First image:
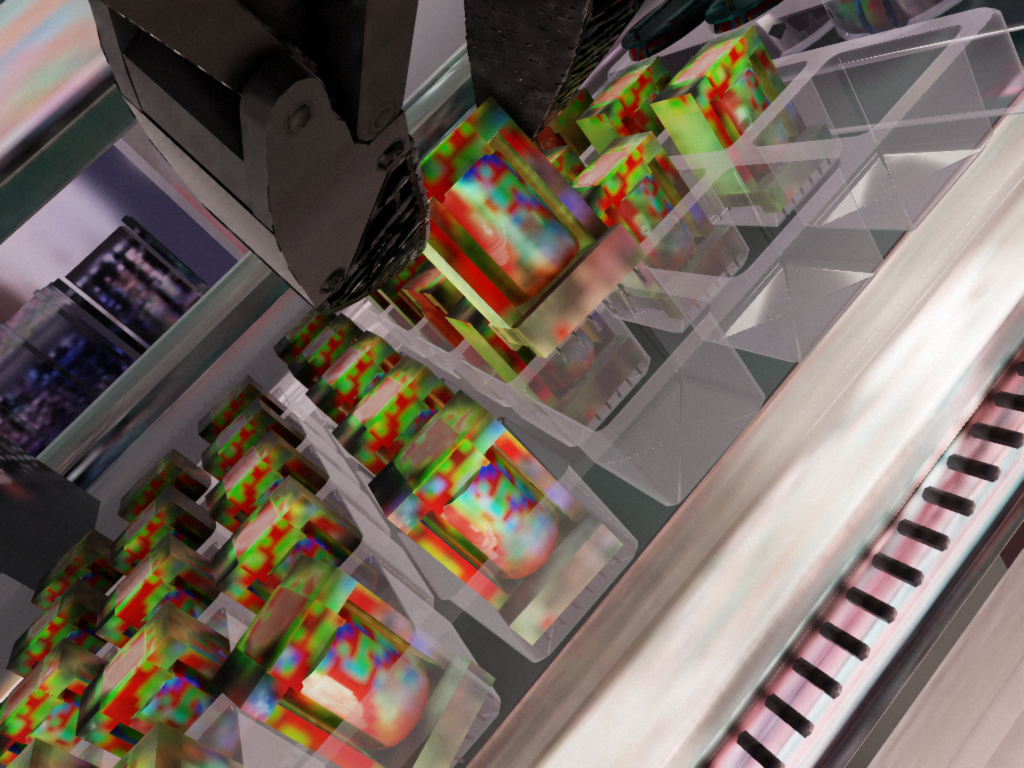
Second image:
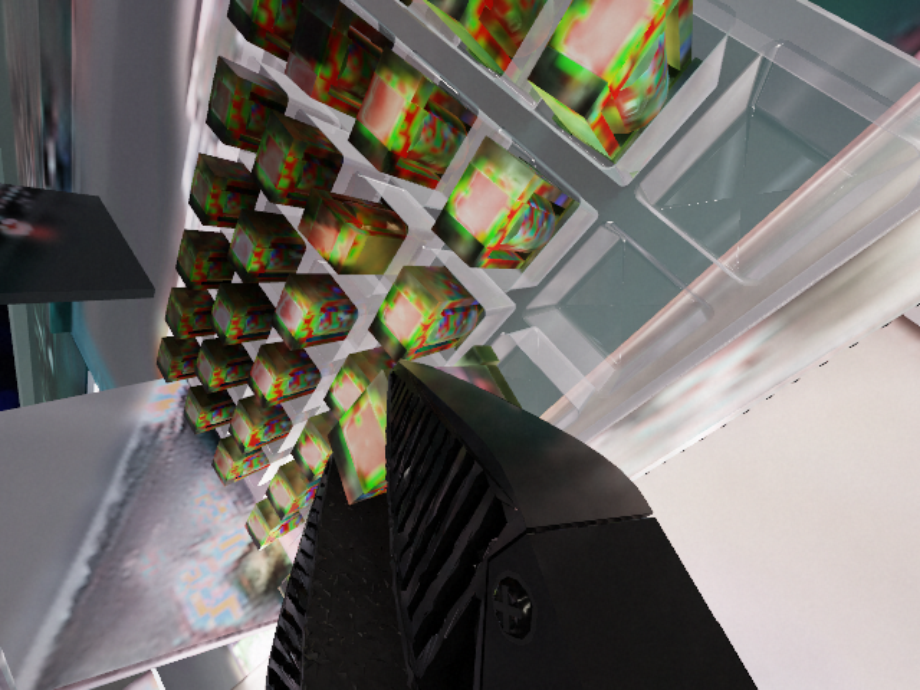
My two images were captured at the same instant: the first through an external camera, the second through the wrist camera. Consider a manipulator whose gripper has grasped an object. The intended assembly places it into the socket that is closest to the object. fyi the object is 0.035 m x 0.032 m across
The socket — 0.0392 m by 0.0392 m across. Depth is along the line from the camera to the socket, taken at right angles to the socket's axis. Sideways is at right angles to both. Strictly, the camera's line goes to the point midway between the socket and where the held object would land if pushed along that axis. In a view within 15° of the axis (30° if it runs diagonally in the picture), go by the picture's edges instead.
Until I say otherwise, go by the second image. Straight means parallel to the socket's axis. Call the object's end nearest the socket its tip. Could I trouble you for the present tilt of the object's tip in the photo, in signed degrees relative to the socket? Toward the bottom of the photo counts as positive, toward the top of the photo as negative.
+14°
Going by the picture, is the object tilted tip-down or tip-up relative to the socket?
tip-down
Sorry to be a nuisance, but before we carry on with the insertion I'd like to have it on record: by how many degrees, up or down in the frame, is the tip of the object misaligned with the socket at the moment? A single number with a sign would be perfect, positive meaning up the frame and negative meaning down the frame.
-14°
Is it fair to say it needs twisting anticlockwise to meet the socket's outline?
Yes
